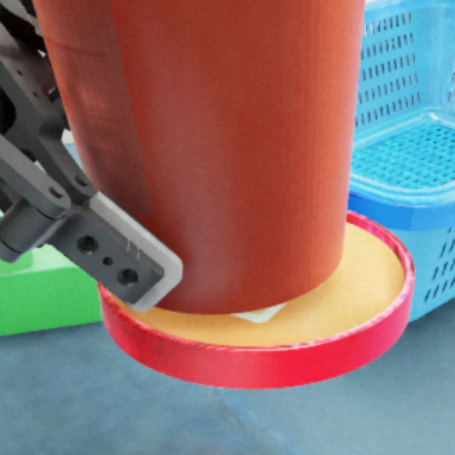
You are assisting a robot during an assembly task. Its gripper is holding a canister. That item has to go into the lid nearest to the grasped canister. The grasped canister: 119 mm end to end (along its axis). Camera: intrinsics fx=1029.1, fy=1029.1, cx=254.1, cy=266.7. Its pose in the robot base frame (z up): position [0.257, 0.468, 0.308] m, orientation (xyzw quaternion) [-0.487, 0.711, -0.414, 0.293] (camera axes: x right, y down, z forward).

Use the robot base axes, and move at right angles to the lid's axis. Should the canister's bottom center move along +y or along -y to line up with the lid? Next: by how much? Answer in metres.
-y, 0.010 m
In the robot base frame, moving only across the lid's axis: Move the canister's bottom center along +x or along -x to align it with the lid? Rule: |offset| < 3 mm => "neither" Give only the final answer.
neither
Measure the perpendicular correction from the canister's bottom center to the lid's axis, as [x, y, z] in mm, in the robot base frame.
[-2.2, -9.7, 0.0]
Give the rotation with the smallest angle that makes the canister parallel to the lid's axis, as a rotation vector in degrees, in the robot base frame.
[3, -2, 0]
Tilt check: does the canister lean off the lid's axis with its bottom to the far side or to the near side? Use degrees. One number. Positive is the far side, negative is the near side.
-0.6
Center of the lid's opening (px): (255, 263)
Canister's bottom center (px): (228, 257)
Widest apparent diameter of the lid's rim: 303 px
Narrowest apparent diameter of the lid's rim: 147 px
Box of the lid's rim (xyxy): [104, 198, 406, 346]
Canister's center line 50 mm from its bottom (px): (215, 127)
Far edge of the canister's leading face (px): (228, 208)
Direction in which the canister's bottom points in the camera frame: [0.08, 0.88, 0.47]
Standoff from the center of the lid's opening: 0.003 m
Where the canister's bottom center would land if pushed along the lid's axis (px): (228, 265)
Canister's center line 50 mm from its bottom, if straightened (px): (224, 127)
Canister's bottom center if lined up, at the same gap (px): (255, 255)
